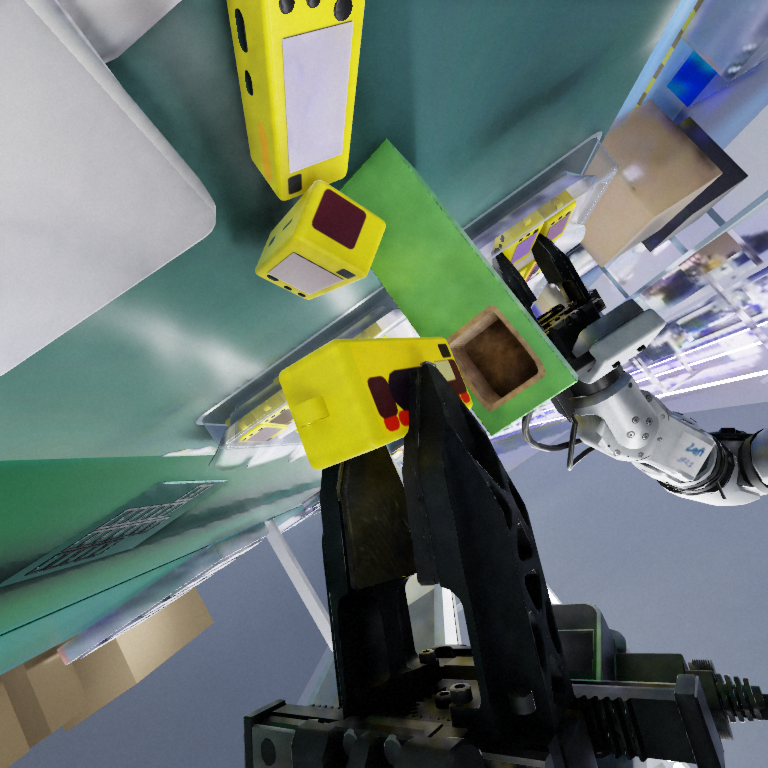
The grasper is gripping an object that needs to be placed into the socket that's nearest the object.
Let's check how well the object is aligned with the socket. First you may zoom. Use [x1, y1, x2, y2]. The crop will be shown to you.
[230, 250, 550, 570]
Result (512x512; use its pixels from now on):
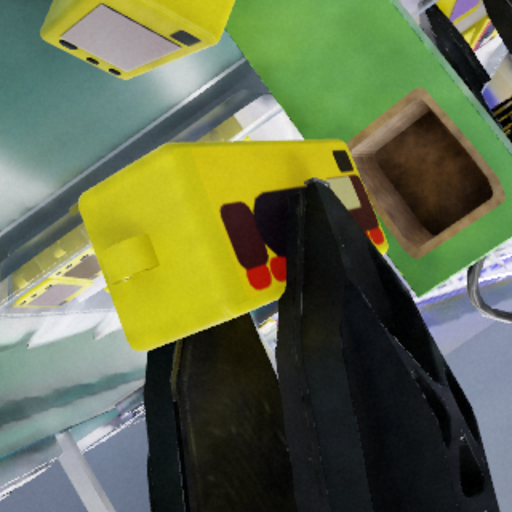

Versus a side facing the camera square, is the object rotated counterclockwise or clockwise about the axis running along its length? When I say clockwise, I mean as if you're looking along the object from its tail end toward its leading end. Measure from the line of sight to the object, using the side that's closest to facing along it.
Counterclockwise

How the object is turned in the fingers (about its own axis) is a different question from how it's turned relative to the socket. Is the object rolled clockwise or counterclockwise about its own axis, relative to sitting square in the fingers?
Counterclockwise

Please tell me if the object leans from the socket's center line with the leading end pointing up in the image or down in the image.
Up

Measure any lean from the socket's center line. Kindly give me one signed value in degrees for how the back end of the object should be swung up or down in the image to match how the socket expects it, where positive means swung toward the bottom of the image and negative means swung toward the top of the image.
-2°

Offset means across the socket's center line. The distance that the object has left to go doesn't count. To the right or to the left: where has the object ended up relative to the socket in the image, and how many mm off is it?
To the left, 14.7 mm

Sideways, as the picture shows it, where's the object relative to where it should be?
Too far left

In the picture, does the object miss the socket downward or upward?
It misses downward in the picture.

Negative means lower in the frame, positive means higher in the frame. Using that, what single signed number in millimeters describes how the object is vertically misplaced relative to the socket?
-7.6 mm

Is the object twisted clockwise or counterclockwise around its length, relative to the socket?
Clockwise

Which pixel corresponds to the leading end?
(329, 210)

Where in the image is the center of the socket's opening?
(418, 173)

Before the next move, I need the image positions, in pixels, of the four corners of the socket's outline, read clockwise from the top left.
(344, 155), (422, 93), (499, 192), (413, 251)

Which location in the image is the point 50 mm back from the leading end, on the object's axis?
(190, 242)

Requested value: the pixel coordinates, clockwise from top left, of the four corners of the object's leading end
(271, 175), (346, 137), (393, 249), (314, 280)

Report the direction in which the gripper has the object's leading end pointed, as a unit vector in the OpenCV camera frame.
[0.53, -0.10, 0.84]

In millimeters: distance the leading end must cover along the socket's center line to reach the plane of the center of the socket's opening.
Hard to tell from nearly end-on: about 16 to 33 mm. A side view would settle it.

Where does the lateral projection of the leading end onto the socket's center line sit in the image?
(398, 176)

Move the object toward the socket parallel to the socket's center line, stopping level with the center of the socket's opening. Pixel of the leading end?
(356, 204)
